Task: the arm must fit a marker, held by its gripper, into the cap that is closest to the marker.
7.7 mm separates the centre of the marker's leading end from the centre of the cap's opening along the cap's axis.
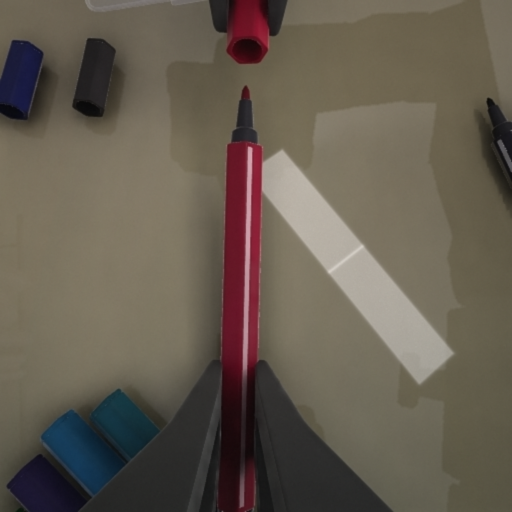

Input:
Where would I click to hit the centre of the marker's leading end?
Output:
(245, 85)
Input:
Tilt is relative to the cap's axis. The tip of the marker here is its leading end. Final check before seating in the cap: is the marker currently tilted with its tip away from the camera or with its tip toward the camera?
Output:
It is tilted with its tip 11° toward the camera.
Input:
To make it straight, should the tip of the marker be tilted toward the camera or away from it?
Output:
The tip should be tilted 11° away from the camera.
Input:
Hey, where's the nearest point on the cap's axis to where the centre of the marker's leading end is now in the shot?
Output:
(246, 75)
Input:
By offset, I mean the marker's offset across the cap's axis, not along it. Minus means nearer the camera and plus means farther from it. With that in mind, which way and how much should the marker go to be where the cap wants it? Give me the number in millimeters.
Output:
-3.9 mm
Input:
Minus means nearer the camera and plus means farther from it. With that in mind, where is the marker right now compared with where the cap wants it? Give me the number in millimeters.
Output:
+3.9 mm
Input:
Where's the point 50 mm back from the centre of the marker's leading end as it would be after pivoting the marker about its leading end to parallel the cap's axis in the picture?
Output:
(238, 260)
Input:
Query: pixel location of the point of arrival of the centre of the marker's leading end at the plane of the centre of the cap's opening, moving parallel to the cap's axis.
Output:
(246, 61)
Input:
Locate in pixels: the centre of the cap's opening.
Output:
(247, 51)
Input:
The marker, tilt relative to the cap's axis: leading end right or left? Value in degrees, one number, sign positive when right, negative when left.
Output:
-1
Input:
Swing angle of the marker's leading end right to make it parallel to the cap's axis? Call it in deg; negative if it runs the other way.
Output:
1
